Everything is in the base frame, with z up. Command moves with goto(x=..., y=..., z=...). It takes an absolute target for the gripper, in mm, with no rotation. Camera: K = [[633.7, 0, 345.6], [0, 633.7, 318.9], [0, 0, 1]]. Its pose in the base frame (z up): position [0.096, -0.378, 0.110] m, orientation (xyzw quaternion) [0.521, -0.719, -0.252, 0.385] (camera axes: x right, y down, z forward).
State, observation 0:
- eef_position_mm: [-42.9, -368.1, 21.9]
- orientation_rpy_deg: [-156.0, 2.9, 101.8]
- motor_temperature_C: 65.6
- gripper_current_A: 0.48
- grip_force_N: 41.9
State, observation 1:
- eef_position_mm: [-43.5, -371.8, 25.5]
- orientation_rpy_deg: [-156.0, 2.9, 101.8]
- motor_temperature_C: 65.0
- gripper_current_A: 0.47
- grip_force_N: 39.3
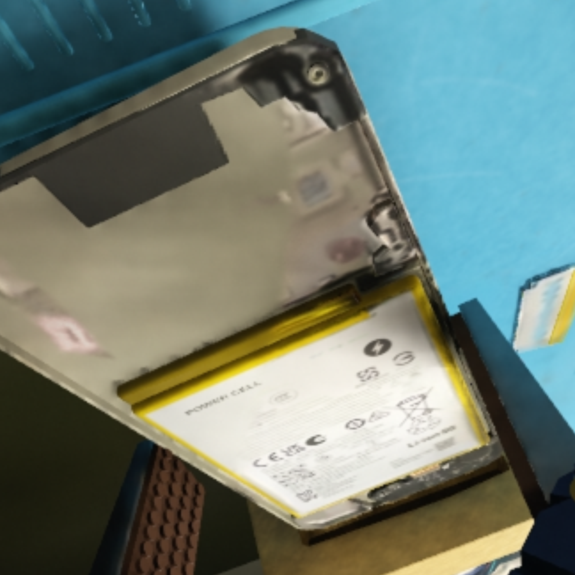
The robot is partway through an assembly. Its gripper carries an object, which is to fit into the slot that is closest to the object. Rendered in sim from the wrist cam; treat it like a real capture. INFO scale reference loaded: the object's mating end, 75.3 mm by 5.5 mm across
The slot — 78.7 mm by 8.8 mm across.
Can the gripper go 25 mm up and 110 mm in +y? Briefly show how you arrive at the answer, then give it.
Now at [-43.5, -371.8, 25.5]
Move by [0.0, 110.0, 25.0]
x: -43.5 + 0.0 = -43.5
y: -371.8 + 110.0 = -261.8
z: 25.5 + 25.0 = 50.5
So: goto(x=-43.5, y=-261.8, z=50.5)

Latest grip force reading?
39.3 N

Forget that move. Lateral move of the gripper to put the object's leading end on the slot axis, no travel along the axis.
goto(x=-43.5, y=-371.7, z=25.6)

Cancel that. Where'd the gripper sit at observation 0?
[-42.9, -368.1, 21.9]
